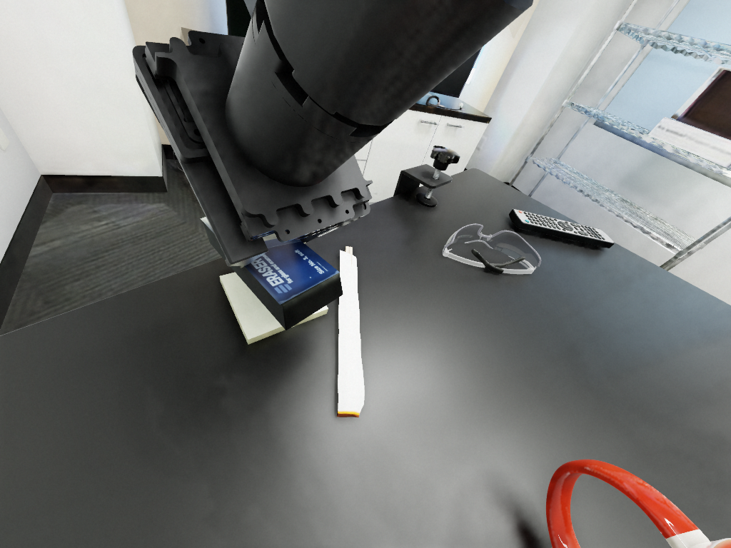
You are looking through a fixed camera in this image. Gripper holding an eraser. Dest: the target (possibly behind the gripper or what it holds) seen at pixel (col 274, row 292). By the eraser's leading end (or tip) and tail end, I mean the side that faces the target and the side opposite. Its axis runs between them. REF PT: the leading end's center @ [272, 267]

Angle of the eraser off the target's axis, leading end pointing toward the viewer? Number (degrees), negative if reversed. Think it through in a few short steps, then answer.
If it were straight, the eraser would be seen about 45° from end-on
It's seen about 49° from end-on
Its tail end leans 49 - 45 = 4° away from the viewer, so its leading end points toward the viewer
Answer: 4
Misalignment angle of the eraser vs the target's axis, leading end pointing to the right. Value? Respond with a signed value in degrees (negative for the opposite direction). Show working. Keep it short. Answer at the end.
Leading end at [272, 267]
20 mm back along its center line: [269, 249]
If it were straight, that would be at [272, 250]
The difference has a component of 3.2 px to the left
At about 1.29 px/mm, that's 3.2 / 1.29 = 2.5 mm
Its tail end leans asin(2.5 / 20) = 7° that way, so its leading end points to the right
Answer: 7
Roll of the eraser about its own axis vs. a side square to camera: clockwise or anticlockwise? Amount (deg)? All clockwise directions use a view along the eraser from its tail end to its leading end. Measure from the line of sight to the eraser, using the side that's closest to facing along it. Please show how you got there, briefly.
Across its leading end, its midline runs from [242, 281] to [299, 255]
Square to the camera, that would run from [239, 272] to [303, 262]
So it's rolled about 24° anticlockwise
Answer: 24° anticlockwise
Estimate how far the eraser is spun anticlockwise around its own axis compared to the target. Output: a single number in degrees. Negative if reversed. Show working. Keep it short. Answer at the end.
Across its leading end, its midline runs from [242, 281] to [299, 255]
Matched to the target, that would run from [240, 278] to [301, 258]
So it's rolled about 9° anticlockwise
Answer: 9
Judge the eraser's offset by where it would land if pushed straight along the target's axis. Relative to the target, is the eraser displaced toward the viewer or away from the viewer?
Toward the viewer
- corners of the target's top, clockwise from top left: [218, 275], [294, 256], [329, 308], [247, 340]
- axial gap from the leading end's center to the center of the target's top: 38.9 mm
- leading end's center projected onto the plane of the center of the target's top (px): [272, 296]
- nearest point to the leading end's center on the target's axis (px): [274, 263]
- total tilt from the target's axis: 8°
